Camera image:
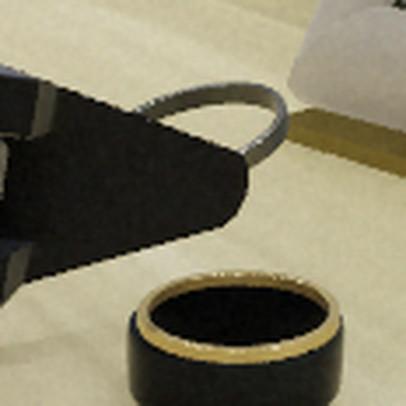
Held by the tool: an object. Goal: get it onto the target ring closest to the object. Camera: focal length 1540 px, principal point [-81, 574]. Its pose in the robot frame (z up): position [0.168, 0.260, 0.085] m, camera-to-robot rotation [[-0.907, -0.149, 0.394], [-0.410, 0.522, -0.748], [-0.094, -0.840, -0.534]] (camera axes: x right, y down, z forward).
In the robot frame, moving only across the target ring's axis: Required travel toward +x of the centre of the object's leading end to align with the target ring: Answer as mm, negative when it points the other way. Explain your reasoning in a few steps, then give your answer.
Move to the right ≈ 5.0 mm, along [-0.97, -0.26, 0.00]
Move further from the camera ≈ -10.7 mm, along [0.26, -0.97, 0.00]
x: 5.0 × -0.97 + -10.7 × 0.26 = -7.6 mm
=> -7.6
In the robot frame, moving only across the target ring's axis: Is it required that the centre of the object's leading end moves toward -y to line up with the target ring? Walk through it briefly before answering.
Move to the right ≈ 5.0 mm, along [-0.97, -0.26, 0.00]
Move further from the camera ≈ -10.7 mm, along [0.26, -0.97, 0.00]
y: 5.0 × -0.26 + -10.7 × -0.97 = 9.1 mm
=> No
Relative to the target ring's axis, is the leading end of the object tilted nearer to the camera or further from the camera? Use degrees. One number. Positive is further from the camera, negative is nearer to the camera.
8
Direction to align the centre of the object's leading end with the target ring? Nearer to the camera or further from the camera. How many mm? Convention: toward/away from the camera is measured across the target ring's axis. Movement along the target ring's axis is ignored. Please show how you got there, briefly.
Leading end at [192, 147], target ring at [237, 306]
Gap along the axis ≈ 14.0 mm
Pushed straight on, it lands at [192, 269]
Its miss has a component of 37.9 px further from the camera
Scale that way ≈ 3.53 px/mm
Offset = 37.9 / 3.53 = 10.7 mm
=> 10.7 mm nearer
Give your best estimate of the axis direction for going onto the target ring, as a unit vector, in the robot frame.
[0.00, 0.00, -1.00]
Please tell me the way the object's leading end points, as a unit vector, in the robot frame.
[-0.16, -0.18, -0.97]
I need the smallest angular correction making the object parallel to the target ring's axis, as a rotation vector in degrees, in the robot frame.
[11, -9, 0]
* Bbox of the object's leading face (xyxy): [98, 100, 290, 197]
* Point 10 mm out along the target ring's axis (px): [239, 216]
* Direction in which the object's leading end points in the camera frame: [0.31, 0.74, 0.59]
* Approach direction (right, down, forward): [0.09, 0.84, 0.53]
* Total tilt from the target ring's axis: 14 degrees
